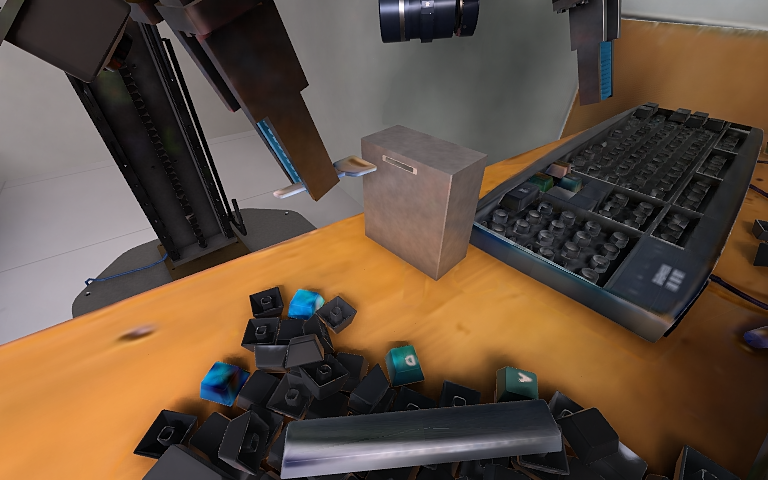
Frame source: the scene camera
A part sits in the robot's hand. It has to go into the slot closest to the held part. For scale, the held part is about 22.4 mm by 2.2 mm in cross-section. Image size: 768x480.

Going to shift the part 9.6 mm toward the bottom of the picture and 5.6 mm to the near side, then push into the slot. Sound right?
Yes. It's already straight, so go ahead.
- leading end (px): (365, 161)
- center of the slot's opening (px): (399, 164)
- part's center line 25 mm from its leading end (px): (332, 174)
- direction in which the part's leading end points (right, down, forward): [0.69, -0.42, 0.59]
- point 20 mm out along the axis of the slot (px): (375, 175)
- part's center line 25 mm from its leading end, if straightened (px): (331, 175)
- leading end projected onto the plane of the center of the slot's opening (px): (387, 152)
